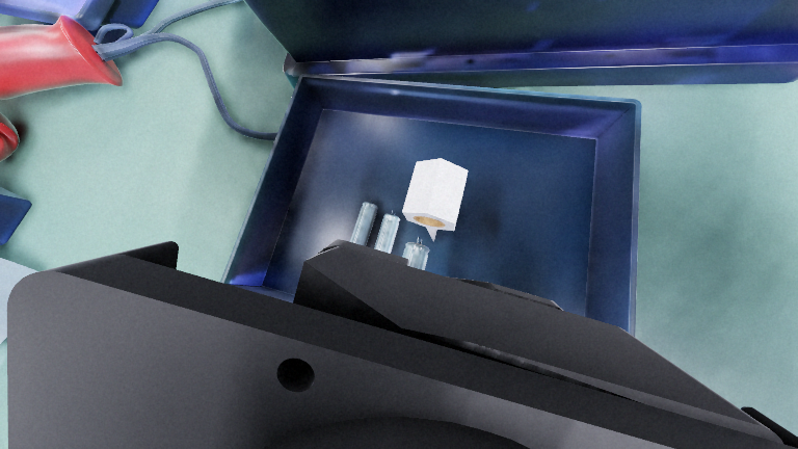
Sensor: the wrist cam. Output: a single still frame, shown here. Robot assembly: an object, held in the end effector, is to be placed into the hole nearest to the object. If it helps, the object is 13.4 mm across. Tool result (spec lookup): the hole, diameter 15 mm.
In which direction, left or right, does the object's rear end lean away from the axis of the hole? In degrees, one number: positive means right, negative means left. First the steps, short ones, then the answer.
Leading end at [420, 238]
10 mm back along its center line: [415, 255]
If it were straight, that would be at [415, 255]
The difference has a component of 0.0 px left
At about 1.81 px/mm, that's 0.0 / 1.81 = 0.0 mm
Its rear end leans asin(0.0 / 10) = 0° that way
=> 0
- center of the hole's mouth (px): [428, 221]
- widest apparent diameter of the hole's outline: 27 px
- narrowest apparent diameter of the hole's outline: 6 px
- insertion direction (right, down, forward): [0.27, -0.94, 0.20]
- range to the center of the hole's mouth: 13.5 cm
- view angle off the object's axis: 81°
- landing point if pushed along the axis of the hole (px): [424, 222]
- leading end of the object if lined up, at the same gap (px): [424, 238]
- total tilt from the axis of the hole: 1°
